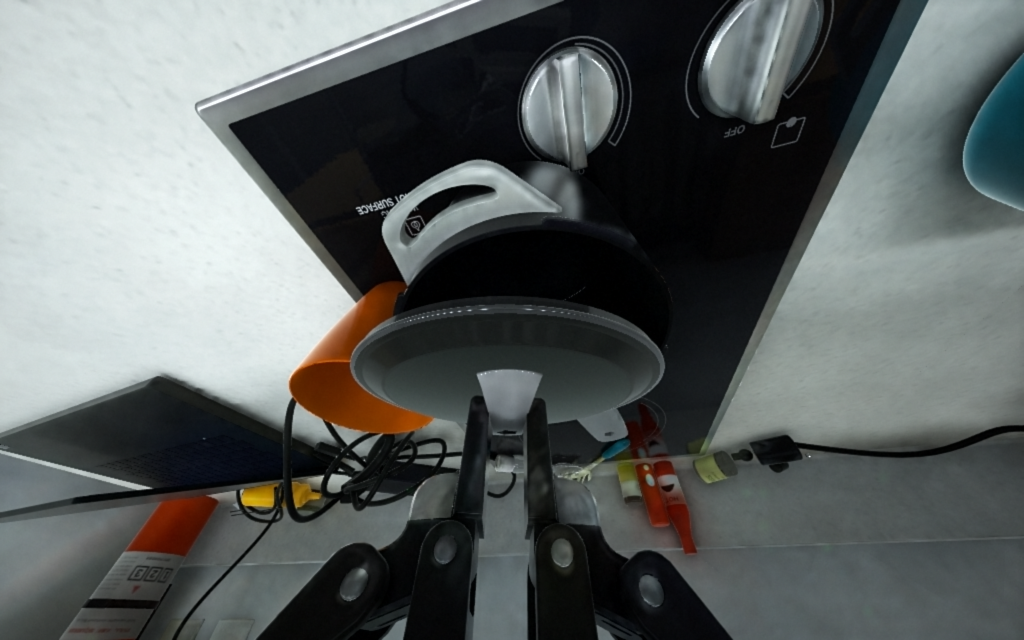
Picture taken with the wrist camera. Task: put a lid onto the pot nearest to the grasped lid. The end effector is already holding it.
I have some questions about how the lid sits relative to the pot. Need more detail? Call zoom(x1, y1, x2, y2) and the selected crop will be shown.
zoom(180, 0, 810, 630)
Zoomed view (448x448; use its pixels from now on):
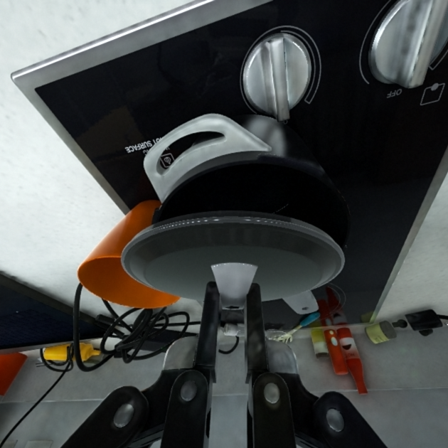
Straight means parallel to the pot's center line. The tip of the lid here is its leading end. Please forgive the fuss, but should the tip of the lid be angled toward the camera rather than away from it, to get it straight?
No
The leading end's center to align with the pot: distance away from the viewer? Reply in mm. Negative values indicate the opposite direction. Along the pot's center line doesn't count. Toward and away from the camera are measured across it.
-0.4
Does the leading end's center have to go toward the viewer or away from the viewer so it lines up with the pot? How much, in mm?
0.4 mm toward
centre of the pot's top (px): (251, 247)
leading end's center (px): (233, 268)
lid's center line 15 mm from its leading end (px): (233, 295)
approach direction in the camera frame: [0.00, -0.70, 0.71]
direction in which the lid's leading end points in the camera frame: [0.00, -0.85, 0.53]
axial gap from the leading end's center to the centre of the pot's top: 15.0 mm
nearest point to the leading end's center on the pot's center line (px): (252, 267)
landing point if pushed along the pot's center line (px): (233, 248)
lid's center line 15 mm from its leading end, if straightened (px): (232, 293)
